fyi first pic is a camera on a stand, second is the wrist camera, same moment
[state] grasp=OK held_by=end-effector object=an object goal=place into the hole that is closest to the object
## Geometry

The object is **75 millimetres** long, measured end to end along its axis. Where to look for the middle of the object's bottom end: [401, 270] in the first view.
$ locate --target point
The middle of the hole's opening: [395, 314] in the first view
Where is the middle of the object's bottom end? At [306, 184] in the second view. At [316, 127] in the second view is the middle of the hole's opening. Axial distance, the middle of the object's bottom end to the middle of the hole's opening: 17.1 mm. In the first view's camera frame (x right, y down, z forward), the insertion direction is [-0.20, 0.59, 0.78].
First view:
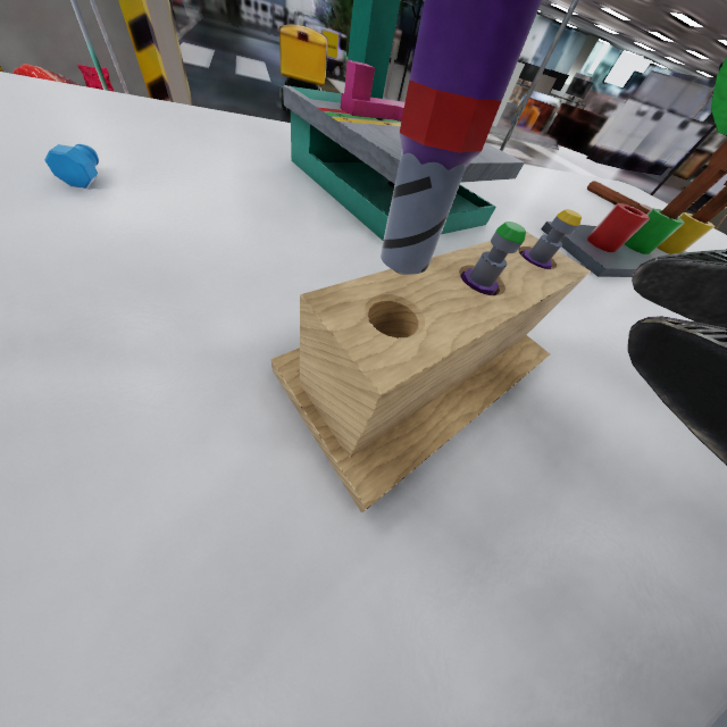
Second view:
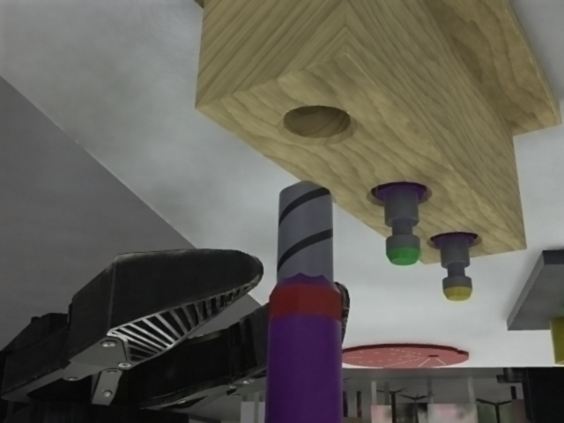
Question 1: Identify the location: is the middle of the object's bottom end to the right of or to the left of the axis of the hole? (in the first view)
Left
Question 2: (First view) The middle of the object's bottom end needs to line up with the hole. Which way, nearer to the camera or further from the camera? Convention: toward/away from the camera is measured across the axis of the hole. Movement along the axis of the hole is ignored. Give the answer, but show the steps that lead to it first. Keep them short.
The first view: leading end at [401, 270], hole at [395, 314]
The second view: leading end at [306, 184], hole at [316, 127]
Let g be the gap along the axis, d the offset away from the first view's camera, and s the offset to the right in the first view
s ≈ -2.7 mm
In the first view it looks 10.8 mm out along the axis: 0.77 g + 0.63 d + 0.01 s = 10.8
In the second view it looks -2.3 mm across the axis (right is positive): 0.92 d - 0.39 s = -2.3
Solving: g = 17.0 mm, d = -3.6 mm
Answer: Further
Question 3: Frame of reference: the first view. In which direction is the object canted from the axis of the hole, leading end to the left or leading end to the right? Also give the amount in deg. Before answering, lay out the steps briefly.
Leading end at [401, 270]
30 mm back along its center line: [449, 105]
If it were straight, that would be at [459, 108]
The difference has a component of 10.4 px to the left
At about 6.23 px/mm, that's 10.4 / 6.23 = 1.7 mm
Its rear end leans asin(1.7 / 30) = 3° that way, so its leading end points to the right
Answer: 3 degrees right
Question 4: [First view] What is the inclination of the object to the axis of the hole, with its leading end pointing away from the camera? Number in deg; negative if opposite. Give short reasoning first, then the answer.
Leading end at [401, 270]
30 mm back along its center line: [449, 105]
If it were straight, that would be at [459, 108]
The difference has a component of 0.6 px nearer to the camera
At about 0.86 px/mm, that's 0.6 / 0.86 = 0.7 mm
Its rear end leans asin(0.7 / 30) = 1° that way, so its leading end points further from the camera
Answer: 1
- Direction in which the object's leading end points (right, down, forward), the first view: [-0.14, 0.59, 0.79]
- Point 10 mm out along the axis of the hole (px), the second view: [316, 164]
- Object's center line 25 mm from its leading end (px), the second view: [304, 290]
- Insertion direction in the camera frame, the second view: [0.03, -0.93, 0.37]
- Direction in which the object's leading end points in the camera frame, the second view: [0.03, -0.90, 0.43]
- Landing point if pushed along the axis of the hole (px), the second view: [306, 118]
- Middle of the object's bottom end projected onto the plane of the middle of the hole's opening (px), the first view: [384, 319]
